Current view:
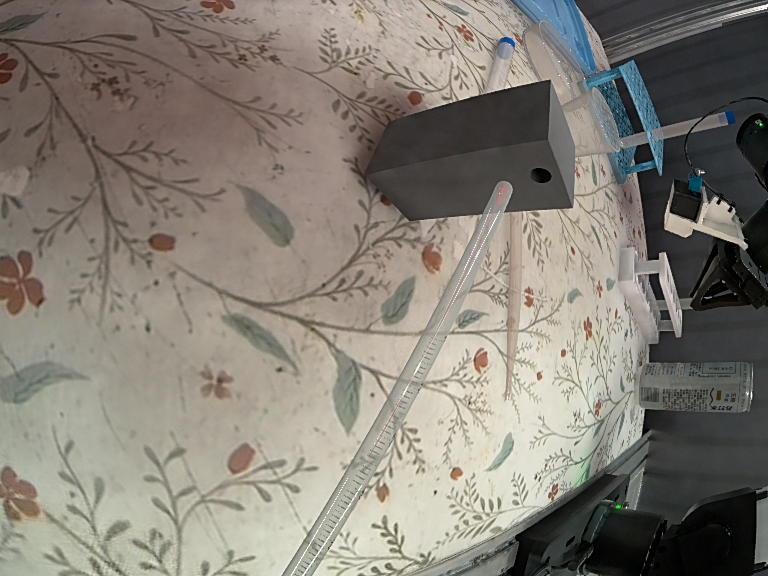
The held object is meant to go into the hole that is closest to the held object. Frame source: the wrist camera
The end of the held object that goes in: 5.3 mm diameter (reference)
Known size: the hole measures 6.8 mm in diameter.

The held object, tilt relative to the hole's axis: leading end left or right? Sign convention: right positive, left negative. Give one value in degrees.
8
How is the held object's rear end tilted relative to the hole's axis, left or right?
Left
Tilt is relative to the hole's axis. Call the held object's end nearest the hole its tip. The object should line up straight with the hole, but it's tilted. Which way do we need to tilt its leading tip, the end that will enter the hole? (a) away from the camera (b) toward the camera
b
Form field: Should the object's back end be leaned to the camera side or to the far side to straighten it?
The back end should be leaned 10° to the far side.
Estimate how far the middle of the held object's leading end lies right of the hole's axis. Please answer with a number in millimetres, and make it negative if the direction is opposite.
-10.0
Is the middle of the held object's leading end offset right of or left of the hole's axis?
Left
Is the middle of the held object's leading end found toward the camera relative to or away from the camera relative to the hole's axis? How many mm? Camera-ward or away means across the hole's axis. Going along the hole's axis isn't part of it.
Away, 3.2 mm
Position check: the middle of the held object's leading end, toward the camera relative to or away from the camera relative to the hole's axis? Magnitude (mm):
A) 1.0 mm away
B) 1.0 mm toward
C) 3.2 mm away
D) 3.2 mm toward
C
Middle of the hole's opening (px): (540,175)
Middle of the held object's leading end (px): (506,184)
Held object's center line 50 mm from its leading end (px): (442,320)
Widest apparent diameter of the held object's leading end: 15 px
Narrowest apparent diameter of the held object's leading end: 11 px
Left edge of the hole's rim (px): (529,173)
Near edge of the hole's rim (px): (542,168)
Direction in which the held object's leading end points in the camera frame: [0.48, -0.78, 0.41]
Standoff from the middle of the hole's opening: 3.3 mm
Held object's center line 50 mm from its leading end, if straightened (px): (470,342)
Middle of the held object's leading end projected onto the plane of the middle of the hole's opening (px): (507,176)
